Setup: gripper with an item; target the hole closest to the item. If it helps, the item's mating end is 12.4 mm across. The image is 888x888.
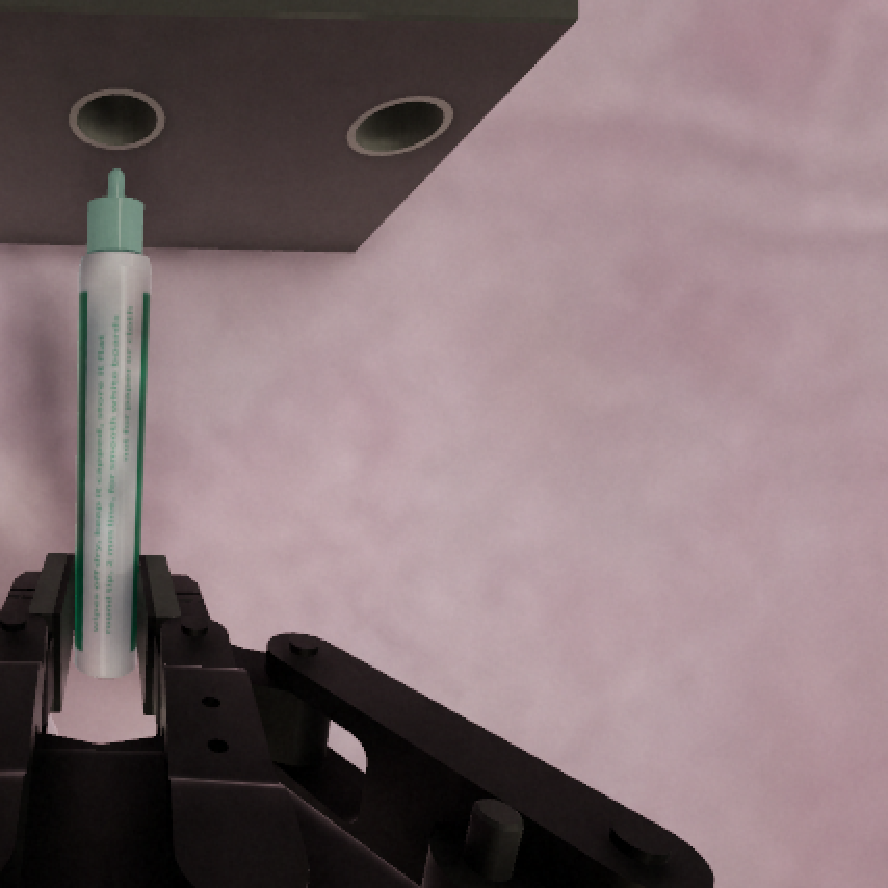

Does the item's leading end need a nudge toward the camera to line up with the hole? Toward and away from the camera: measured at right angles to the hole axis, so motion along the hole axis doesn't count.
Yes

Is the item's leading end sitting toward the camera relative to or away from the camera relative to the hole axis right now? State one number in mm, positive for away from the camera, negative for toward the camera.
6

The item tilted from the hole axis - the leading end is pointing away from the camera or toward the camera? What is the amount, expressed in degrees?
Toward, 13 degrees

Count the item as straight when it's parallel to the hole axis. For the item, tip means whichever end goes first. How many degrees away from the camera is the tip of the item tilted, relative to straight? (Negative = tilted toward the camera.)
-13°

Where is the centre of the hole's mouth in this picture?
(116, 121)

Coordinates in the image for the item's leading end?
(116, 168)

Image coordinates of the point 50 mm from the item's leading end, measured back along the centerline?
(110, 398)

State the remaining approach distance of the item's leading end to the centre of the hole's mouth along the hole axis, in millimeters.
7 mm

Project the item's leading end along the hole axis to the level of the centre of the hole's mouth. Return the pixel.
(117, 138)

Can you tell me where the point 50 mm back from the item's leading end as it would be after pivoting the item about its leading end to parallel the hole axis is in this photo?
(110, 394)

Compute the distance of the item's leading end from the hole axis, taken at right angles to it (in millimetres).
6 mm
